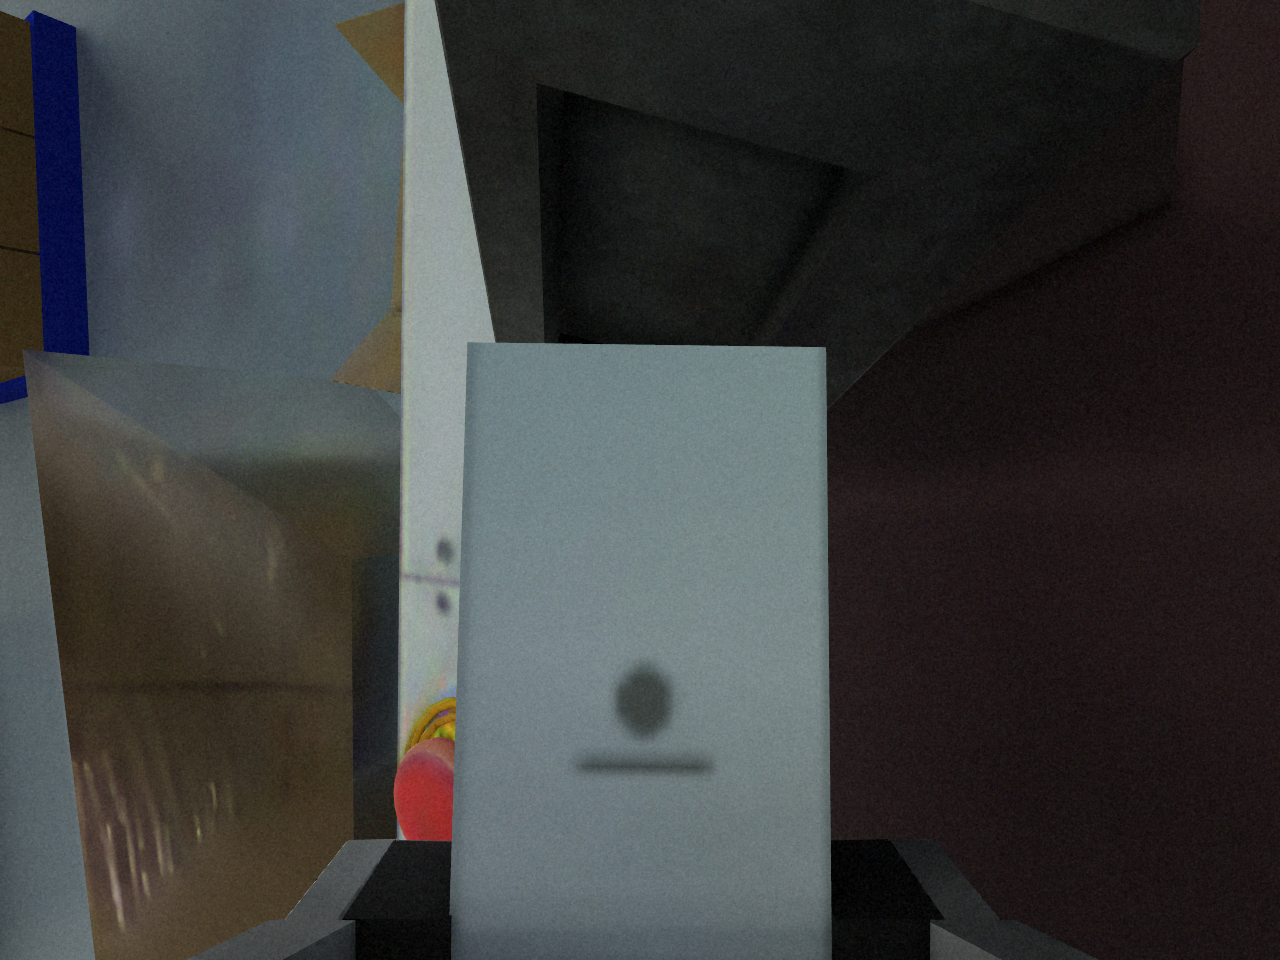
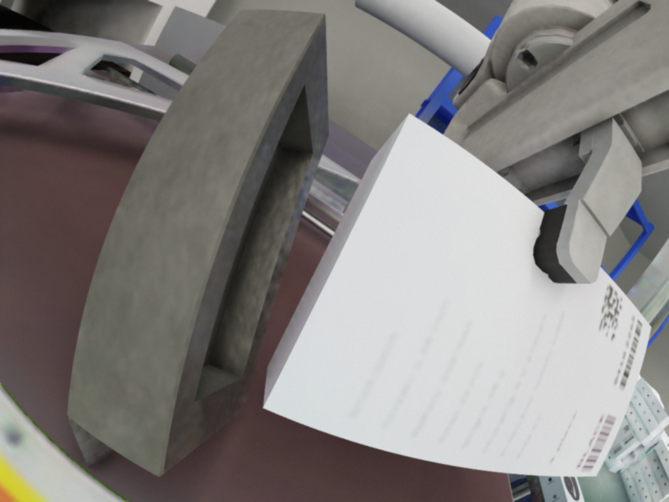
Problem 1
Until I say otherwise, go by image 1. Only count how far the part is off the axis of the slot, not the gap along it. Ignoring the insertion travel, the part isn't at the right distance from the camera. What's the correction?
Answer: Move it farther from the camera.
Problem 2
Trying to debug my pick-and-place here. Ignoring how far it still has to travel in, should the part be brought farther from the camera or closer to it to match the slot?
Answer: Farther
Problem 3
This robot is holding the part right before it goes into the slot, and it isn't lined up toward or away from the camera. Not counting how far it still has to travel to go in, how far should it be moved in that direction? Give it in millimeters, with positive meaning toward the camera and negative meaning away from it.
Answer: -2.1 mm
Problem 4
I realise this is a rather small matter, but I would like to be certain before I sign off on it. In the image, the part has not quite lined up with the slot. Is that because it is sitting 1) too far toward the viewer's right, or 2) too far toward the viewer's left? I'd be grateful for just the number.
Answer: 1
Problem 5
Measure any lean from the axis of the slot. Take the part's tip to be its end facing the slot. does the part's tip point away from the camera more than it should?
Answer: no
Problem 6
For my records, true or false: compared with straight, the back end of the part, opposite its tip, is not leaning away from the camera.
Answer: False
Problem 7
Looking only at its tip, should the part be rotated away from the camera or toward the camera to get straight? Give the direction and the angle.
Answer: Away from the camera, 10.5°
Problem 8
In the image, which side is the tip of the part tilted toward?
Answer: Left
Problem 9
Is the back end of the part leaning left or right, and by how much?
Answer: Right, 12.9°
